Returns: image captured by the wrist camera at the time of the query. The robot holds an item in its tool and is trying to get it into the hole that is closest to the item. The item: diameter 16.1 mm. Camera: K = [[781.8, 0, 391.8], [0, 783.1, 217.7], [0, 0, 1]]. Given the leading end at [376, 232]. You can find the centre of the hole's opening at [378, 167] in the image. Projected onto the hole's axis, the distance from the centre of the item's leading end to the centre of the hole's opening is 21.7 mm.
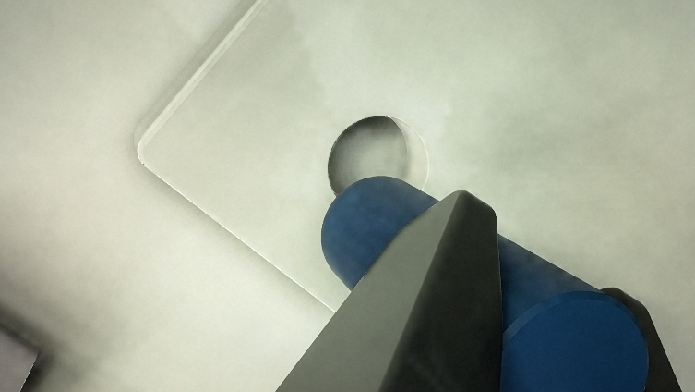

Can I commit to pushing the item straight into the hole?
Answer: No. Tilt the item's tail end 6° to the left, pivoting on its leading end. Move the item 5.3 mm to the right and 5.2 mm toward the top of the picture. Then slide it straight in.
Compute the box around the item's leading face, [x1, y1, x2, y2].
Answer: [320, 175, 429, 287]
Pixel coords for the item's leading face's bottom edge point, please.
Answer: [376, 287]
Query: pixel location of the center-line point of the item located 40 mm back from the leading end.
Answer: [515, 343]
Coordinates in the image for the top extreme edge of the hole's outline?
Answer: [378, 116]
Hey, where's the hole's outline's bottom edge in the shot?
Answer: [379, 217]
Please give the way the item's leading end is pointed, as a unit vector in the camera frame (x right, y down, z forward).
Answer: [-0.34, -0.24, 0.91]
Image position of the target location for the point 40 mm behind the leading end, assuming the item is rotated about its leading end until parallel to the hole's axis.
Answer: [472, 340]
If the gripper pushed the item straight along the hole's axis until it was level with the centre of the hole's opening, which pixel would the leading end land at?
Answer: [347, 200]
